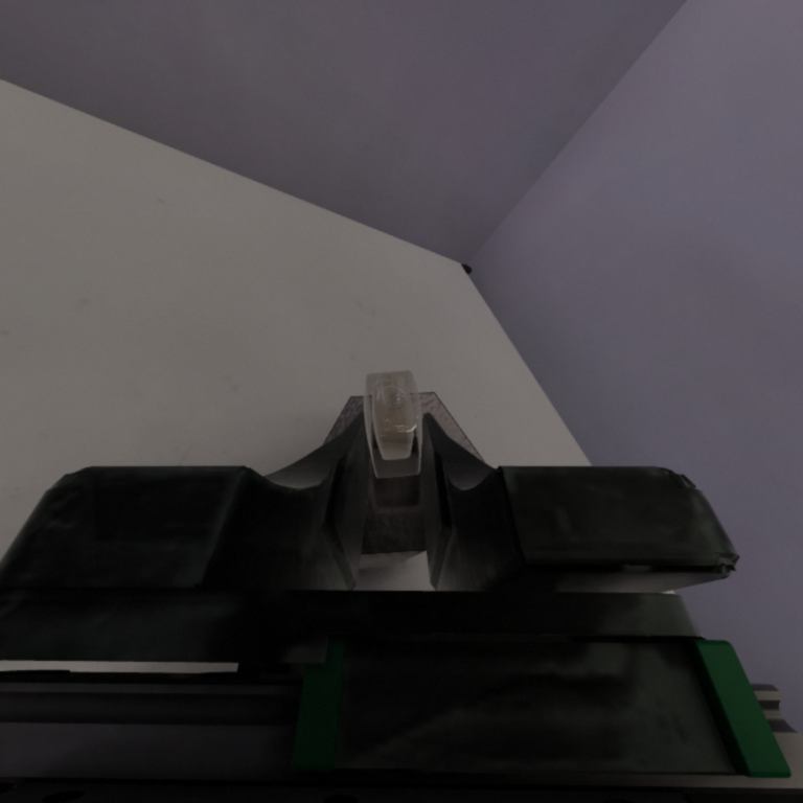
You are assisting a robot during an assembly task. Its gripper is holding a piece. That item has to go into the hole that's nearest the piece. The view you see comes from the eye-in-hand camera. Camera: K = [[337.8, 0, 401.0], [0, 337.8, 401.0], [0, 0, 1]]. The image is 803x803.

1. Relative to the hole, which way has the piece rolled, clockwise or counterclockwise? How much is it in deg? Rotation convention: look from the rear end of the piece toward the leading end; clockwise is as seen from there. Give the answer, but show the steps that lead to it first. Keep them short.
Across its leading end, its midline runs from (371, 445) to (417, 440)
Matched to the hole, that would run from (371, 444) to (417, 441)
So it's rolled about 2° counterclockwise
Final answer: 2 degrees counterclockwise
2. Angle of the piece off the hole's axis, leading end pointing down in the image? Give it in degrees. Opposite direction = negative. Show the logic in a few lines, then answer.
Leading end at (394, 442)
30 mm back along its center line: (392, 407)
If it were straight, that would be at (394, 427)
The difference has a component of 20.6 px up in the image
At about 2.59 px/mm, that's 20.6 / 2.59 = 8.0 mm
Its rear end leans asin(8.0 / 30) = 15° that way, so its leading end points down in the image
Final answer: 15
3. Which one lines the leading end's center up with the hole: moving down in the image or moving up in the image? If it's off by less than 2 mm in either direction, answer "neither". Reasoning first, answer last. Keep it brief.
Leading end at (394, 442), hole at (396, 467)
Gap along the axis ≈ 4.6 mm
Pushed straight in, it lands at (394, 444)
Its miss has a component of 22.8 px up in the image
Scale that way ≈ 2.17 px/mm
Offset = 22.8 / 2.17 = 10.5 mm
Final answer: Down
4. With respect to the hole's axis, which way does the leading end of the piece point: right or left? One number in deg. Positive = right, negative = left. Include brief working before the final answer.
Leading end at (394, 442)
30 mm back along its center line: (392, 407)
If it were straight, that would be at (394, 427)
The difference has a component of 2.3 px left
At about 2.67 px/mm, that's 2.3 / 2.67 = 0.9 mm
Its rear end leans asin(0.9 / 30) = 2° that way, so its leading end points right
Final answer: 2
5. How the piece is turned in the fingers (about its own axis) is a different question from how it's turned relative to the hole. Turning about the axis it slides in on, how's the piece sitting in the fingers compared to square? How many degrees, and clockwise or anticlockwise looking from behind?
6 degrees anticlockwise
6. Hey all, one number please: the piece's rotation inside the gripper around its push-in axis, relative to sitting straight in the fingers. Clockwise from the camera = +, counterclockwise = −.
-6°
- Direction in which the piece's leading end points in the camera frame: [0.02, 0.54, 0.84]
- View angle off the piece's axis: 26 degrees
